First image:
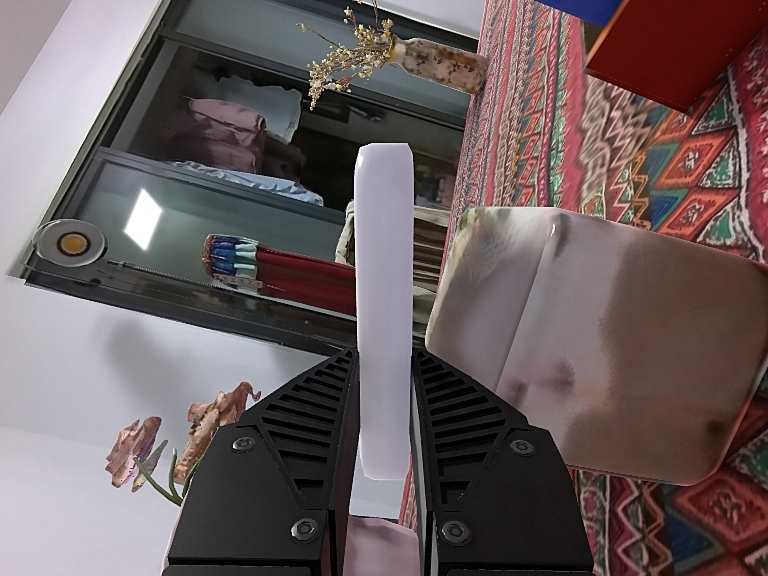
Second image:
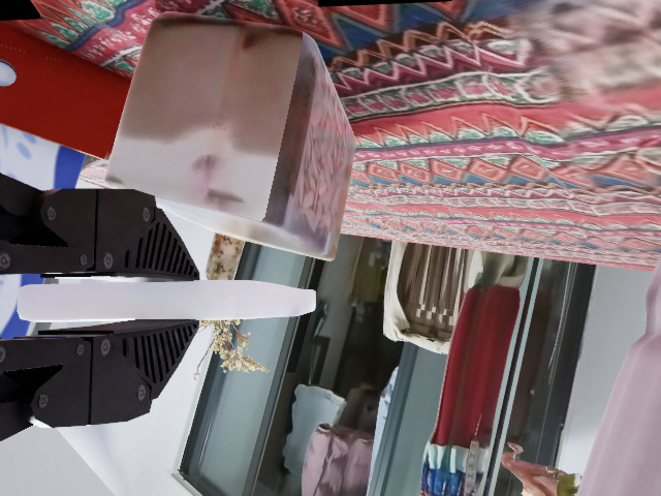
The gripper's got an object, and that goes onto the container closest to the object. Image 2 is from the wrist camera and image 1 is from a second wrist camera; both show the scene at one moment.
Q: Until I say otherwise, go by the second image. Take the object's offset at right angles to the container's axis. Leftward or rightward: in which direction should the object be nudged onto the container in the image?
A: Rightward
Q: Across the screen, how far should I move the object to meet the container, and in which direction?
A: 19.1 mm to the right
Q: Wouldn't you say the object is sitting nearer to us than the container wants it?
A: Yes
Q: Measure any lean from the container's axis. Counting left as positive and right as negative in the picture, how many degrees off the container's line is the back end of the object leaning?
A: -15°
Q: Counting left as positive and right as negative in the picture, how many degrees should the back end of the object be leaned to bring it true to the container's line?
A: 15°
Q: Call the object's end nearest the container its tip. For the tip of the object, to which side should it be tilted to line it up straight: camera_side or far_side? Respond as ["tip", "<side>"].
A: ["tip", "camera_side"]
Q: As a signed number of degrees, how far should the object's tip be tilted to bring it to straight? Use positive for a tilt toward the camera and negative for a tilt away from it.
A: +4°
